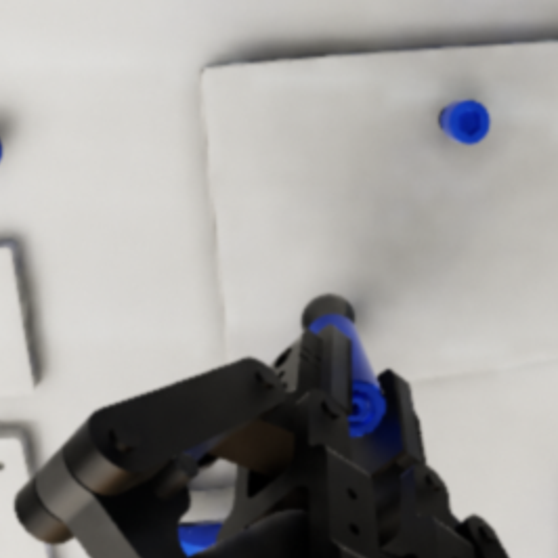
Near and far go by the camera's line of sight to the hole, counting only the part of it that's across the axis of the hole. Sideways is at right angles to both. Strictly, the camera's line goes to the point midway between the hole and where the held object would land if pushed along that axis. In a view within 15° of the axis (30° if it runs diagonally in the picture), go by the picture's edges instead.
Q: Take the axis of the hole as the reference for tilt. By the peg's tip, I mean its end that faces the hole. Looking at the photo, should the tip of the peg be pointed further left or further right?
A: It should be pointed further left.
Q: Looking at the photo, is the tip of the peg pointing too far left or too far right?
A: It's pointing too far right.
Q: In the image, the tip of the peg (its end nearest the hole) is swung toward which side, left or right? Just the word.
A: right
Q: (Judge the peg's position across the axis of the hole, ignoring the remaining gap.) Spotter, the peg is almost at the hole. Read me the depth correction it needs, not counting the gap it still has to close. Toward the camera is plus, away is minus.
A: +4.9 mm
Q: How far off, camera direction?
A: 4.9 mm too far from the camera.
